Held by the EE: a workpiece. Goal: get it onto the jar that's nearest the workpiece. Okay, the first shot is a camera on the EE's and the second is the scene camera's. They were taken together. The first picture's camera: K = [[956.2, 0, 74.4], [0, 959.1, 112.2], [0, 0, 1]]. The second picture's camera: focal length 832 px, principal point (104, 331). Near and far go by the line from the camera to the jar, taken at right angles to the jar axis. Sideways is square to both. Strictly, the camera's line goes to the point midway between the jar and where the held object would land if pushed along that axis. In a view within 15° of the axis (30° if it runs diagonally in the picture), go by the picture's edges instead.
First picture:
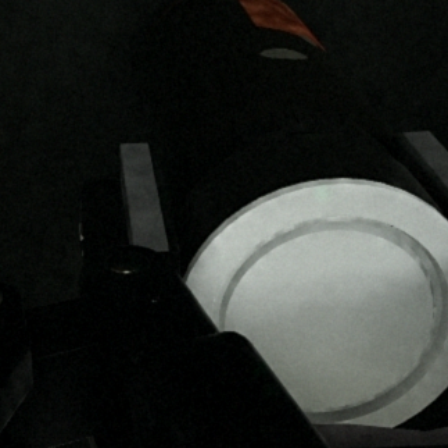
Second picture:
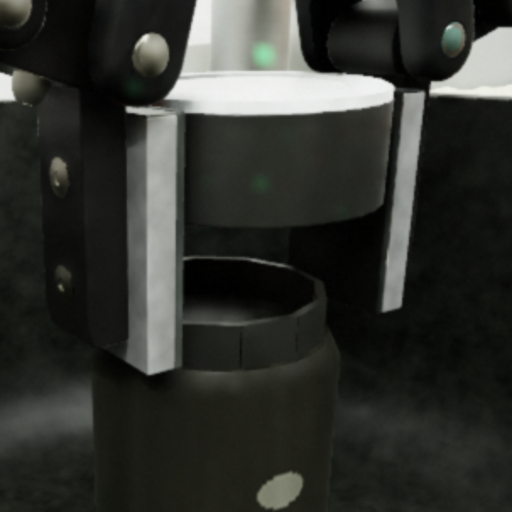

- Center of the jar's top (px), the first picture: (302, 222)
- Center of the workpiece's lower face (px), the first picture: (299, 259)
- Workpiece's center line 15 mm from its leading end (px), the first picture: (325, 316)
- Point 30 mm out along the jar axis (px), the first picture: (354, 327)
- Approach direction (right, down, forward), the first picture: [-0.01, -0.37, 0.93]
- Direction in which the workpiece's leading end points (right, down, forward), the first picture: [-0.02, -0.36, 0.93]
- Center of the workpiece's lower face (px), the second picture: (244, 195)
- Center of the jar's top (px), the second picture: (215, 286)
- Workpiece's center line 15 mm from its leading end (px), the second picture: (248, 96)
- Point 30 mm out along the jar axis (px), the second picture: (220, 95)
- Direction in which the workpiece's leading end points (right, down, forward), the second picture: [0.02, 0.93, 0.37]
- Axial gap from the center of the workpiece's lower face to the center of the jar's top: 14.8 mm
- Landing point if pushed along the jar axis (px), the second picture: (241, 285)
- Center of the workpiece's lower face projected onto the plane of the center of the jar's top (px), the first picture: (278, 213)

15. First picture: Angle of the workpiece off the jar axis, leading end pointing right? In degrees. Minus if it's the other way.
0

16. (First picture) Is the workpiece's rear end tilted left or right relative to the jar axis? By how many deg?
0°

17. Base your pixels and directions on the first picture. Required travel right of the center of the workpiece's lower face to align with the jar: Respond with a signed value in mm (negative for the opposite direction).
2.9

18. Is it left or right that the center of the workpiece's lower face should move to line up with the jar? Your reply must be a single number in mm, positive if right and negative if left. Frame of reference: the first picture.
2.9

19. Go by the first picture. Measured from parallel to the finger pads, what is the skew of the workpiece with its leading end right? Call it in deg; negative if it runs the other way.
0

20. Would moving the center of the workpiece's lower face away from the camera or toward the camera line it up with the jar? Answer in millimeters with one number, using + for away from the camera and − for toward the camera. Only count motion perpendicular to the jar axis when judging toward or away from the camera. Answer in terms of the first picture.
3.3

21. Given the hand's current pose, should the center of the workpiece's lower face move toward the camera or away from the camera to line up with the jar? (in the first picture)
Away
